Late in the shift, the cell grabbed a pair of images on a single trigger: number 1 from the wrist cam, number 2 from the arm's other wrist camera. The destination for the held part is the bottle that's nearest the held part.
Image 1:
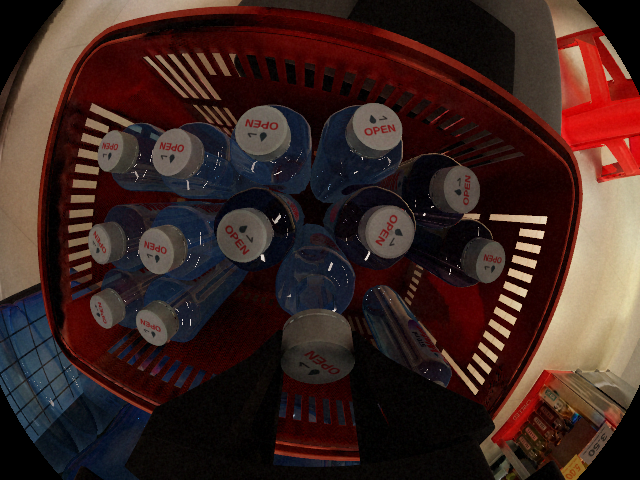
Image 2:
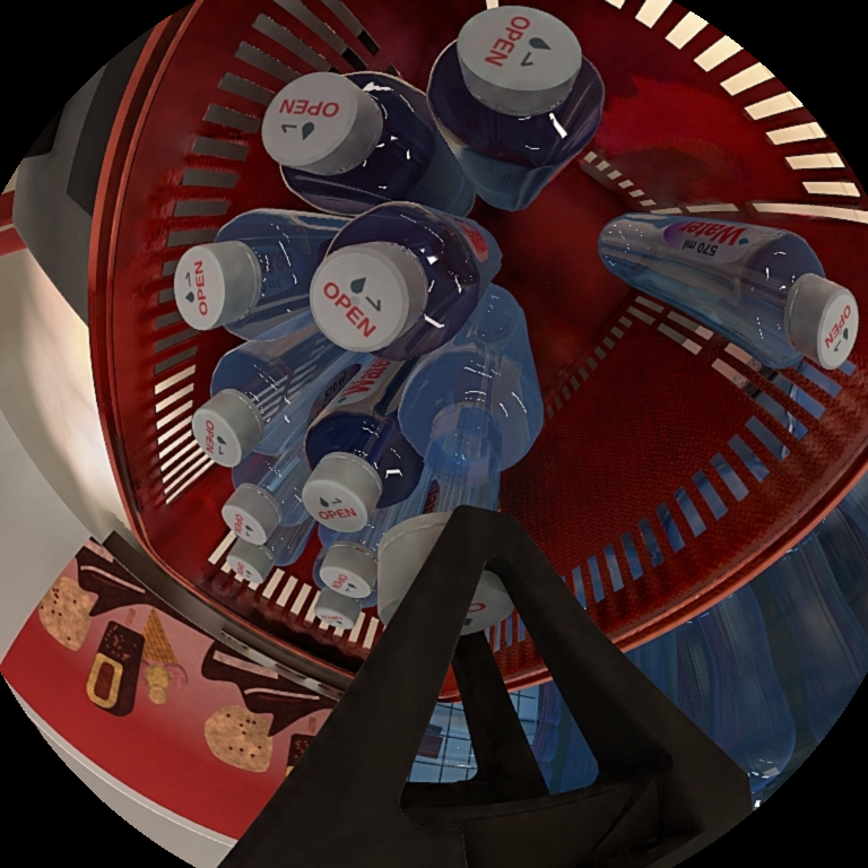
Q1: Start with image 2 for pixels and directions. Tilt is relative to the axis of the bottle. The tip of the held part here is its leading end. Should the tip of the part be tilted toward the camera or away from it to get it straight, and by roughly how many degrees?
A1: Away from the camera, 3.1°
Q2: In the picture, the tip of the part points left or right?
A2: left
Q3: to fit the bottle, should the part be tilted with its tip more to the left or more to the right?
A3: right
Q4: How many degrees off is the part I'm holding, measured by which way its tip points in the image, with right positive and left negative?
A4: -14.9°
